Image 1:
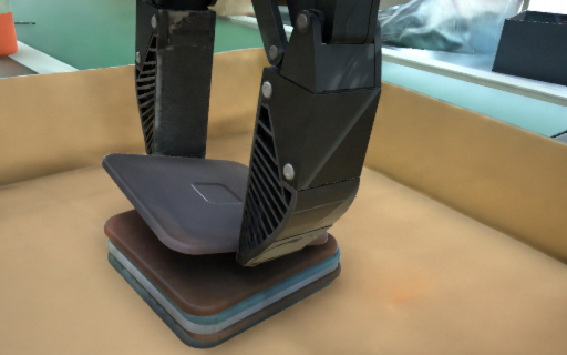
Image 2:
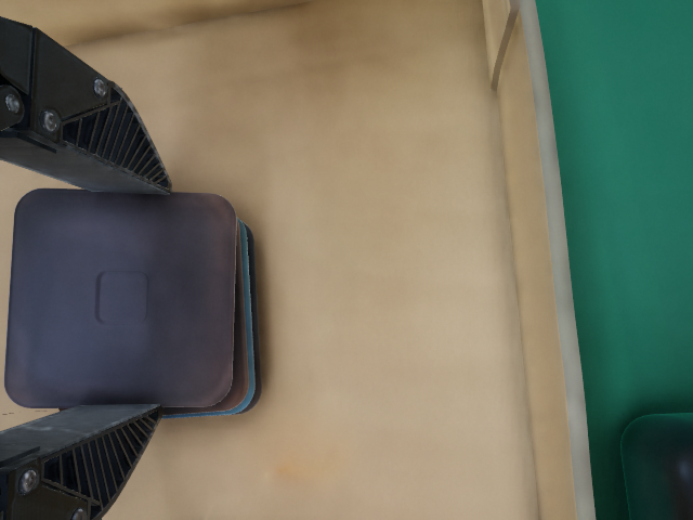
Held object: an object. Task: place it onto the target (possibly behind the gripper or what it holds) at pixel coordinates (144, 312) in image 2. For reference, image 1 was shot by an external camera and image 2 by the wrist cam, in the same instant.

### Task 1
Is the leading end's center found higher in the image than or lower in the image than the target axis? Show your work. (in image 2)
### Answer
Leading end at (125, 297), target at (144, 312)
Gap along the axis ≈ 11.9 mm
Pushed straight on, it lands at (143, 299)
Its miss has a component of 12.6 px toward the top of the picture
Scale that way ≈ 2.75 px/mm
Offset = 12.6 / 2.75 = 4.6 mm
So: higher
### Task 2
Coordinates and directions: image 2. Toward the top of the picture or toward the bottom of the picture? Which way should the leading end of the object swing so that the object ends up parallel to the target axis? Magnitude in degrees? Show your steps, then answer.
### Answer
Leading end at (125, 297)
10 mm back along its center line: (115, 297)
If it were straight, that would be at (108, 295)
The difference has a component of 1.2 px toward the bottom of the picture
At about 3.08 px/mm, that's 1.2 / 3.08 = 0.4 mm
Its rear end leans asin(0.4 / 10) = 2° that way, so its leading end points toward the top of the picture
So: 2 deg down
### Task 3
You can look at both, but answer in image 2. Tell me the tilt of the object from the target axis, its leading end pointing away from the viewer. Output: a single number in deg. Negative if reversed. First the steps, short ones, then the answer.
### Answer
If it were straight, the object would be seen about 32° from end-on
It's seen about 17° from end-on
Its rear end leans 32 - 17 = 15° toward the viewer, so its leading end points away from the viewer
So: 15
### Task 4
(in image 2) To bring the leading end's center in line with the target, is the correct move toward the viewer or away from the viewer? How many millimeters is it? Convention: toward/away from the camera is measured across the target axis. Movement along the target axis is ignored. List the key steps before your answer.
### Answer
Image 2: leading end at (125, 297), target at (144, 312)
Image 1: leading end at (214, 200), target at (221, 229)
Let g be the gap along the axis, d the offset away from image 2's camera, and s the offset downward in image 2
s ≈ -4.6 mm
In image 2 it looks 6.8 mm out along the axis: 0.5 g + 0.87 d + 0.02 s = 6.8
In image 1 it looks 12.0 mm out along the axis: 0.85 g - 0.23 d - 0.47 s = 12.0
Solving: g = 11.9 mm, d = 1.1 mm
So: 1.1 mm toward
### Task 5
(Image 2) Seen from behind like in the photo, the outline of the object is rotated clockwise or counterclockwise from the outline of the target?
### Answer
clockwise
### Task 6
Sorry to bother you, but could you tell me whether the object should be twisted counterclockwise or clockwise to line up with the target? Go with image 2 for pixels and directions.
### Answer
Counterclockwise
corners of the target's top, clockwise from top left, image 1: (95, 218), (237, 176), (347, 240), (195, 314)
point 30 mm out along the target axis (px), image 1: (223, 163)
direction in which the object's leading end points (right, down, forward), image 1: [-0.31, 0.90, 0.31]
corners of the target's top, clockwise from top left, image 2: (52, 226), (235, 201), (247, 409), (52, 423)
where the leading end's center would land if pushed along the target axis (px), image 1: (214, 224)
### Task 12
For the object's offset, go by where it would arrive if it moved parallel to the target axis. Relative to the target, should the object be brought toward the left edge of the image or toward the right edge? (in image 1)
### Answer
It should be brought toward the right edge.
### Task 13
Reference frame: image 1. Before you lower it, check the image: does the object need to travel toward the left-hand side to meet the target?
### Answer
No
